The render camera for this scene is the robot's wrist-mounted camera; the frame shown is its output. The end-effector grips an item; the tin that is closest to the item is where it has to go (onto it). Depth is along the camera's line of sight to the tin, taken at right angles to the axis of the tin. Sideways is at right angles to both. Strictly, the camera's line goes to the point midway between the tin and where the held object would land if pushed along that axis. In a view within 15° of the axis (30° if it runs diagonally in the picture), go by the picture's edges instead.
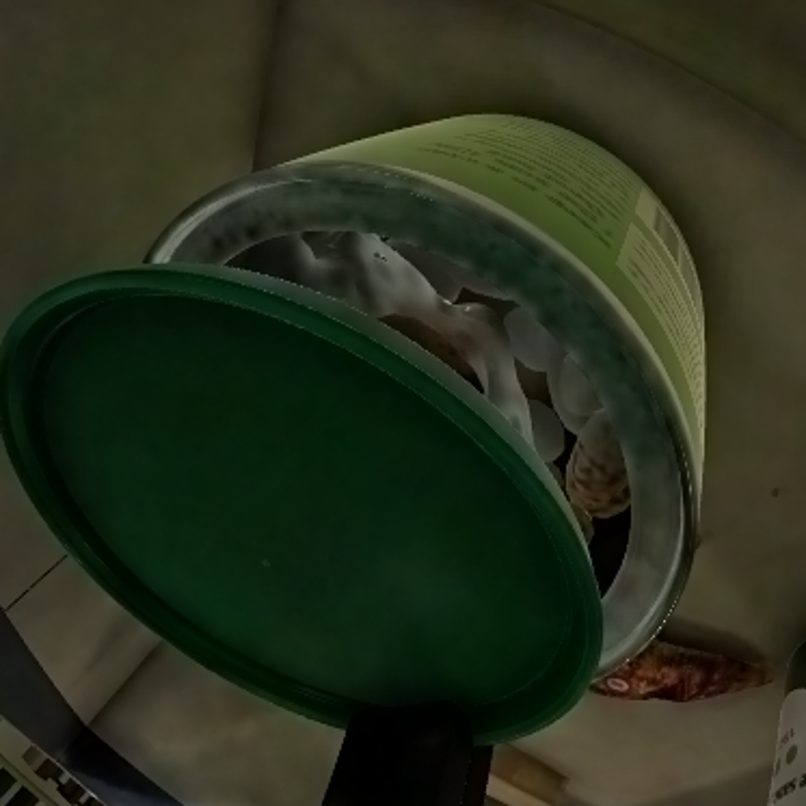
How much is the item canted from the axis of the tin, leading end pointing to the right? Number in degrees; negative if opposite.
-8
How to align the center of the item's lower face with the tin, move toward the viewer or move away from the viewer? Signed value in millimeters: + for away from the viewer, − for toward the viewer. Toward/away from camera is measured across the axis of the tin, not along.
-8
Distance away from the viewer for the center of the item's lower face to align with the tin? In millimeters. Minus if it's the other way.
-8
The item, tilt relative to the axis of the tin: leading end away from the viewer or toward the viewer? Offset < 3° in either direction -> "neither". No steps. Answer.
neither
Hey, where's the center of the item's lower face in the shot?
(270, 556)
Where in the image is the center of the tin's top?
(354, 503)
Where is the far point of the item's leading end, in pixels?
(209, 636)
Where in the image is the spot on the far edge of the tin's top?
(263, 603)
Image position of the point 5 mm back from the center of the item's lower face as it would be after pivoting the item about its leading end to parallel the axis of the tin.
(248, 581)
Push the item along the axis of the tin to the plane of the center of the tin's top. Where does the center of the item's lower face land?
(310, 510)
